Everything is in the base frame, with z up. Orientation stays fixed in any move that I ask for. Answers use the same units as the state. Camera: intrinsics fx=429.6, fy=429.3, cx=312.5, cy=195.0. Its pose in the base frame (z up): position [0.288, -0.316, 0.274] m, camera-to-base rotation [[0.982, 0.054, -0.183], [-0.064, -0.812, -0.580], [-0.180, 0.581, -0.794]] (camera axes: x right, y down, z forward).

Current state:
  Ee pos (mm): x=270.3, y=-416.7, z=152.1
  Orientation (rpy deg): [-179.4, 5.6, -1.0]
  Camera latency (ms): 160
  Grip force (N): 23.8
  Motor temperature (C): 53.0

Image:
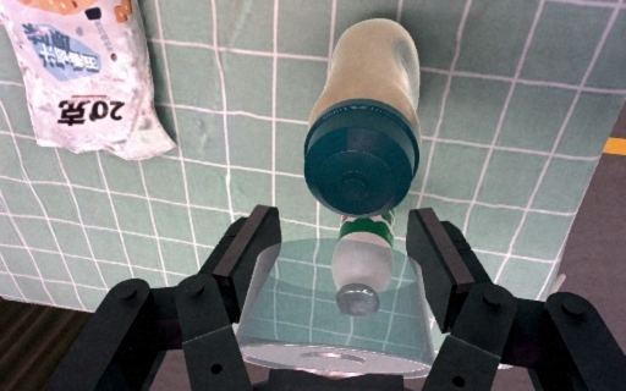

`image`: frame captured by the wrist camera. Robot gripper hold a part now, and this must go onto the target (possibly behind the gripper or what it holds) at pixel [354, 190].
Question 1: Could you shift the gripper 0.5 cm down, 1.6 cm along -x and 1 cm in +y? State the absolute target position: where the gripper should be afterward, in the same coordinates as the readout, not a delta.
x=254.3, y=-406.7, z=147.1
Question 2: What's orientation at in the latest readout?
[-179.4, 5.6, -1.0]
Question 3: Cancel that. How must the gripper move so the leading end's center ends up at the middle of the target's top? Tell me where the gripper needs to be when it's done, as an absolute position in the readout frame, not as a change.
x=270.5, y=-418.3, z=109.1
